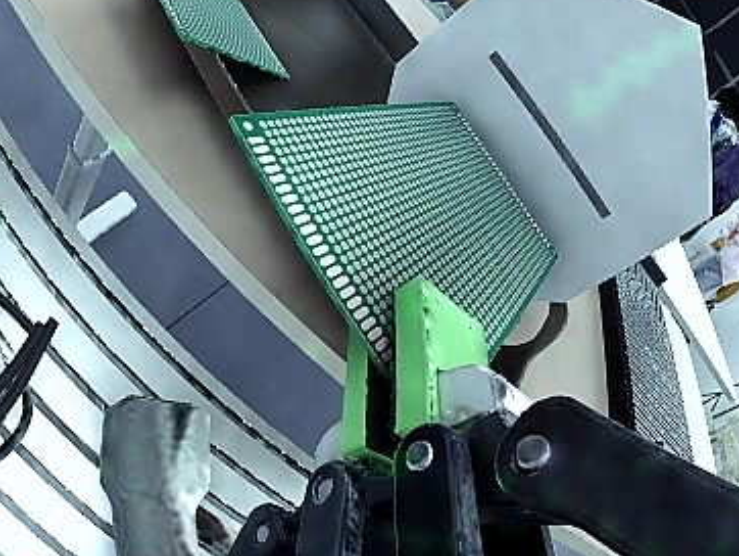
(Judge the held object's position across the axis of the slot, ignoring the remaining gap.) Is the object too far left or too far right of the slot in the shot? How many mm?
Left, 18.0 mm
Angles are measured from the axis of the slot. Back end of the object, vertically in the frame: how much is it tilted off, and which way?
2°, up
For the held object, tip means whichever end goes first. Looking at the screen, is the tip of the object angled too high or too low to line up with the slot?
Too low
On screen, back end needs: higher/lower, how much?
Lower, 2°
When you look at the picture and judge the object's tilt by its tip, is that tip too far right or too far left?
The tip is too far right.
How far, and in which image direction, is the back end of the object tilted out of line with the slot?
4° to the left
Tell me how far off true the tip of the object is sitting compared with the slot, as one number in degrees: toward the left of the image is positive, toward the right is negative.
-4°
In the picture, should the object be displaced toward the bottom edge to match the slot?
No
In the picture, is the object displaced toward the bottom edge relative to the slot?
Yes
